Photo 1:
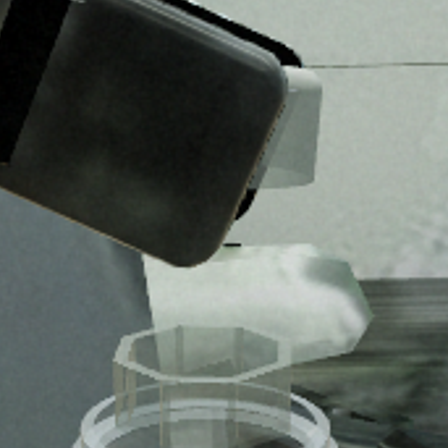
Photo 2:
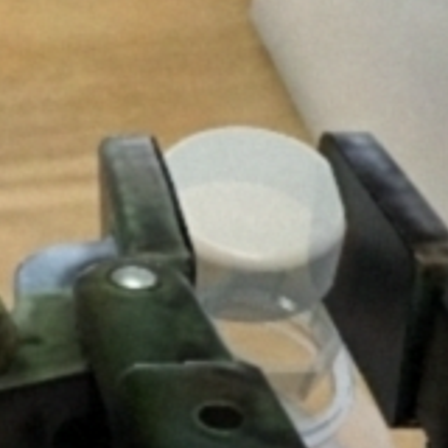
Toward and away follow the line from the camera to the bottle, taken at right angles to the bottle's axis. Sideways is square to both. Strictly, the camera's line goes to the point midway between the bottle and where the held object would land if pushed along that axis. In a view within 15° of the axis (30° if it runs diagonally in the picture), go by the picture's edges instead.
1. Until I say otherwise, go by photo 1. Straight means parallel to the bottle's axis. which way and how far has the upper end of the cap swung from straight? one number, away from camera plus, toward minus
+5°

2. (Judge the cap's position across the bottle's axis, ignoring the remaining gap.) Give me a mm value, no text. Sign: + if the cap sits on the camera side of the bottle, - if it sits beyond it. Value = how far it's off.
-9

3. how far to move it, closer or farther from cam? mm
closer, 9 mm

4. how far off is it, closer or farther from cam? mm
farther, 9 mm

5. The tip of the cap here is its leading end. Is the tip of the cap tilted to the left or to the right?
The tip is tilted to the left.

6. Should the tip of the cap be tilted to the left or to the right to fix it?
The tip should be tilted to the right.

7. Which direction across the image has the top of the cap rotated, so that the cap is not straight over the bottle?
Right
